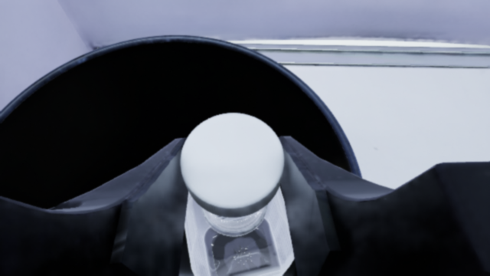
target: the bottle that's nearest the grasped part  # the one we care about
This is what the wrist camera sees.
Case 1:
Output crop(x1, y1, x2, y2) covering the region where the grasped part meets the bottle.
crop(80, 36, 320, 276)
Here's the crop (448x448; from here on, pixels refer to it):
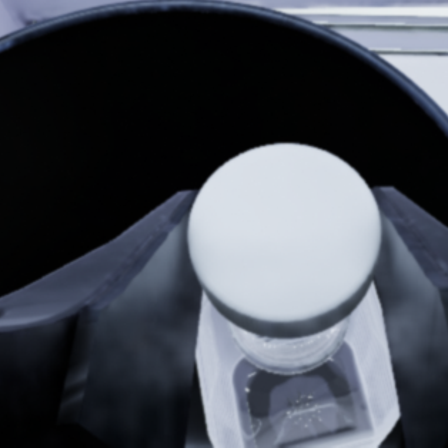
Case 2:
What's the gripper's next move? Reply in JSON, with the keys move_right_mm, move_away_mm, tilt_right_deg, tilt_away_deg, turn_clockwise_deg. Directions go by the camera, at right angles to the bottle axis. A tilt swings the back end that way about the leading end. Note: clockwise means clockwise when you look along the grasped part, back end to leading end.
{"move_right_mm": -1.7, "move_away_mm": 10.1, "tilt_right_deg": 0, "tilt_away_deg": 0, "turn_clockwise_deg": 0}
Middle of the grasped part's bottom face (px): (286,248)
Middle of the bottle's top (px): (285,293)
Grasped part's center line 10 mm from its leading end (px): (284,229)
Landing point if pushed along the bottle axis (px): (295,324)
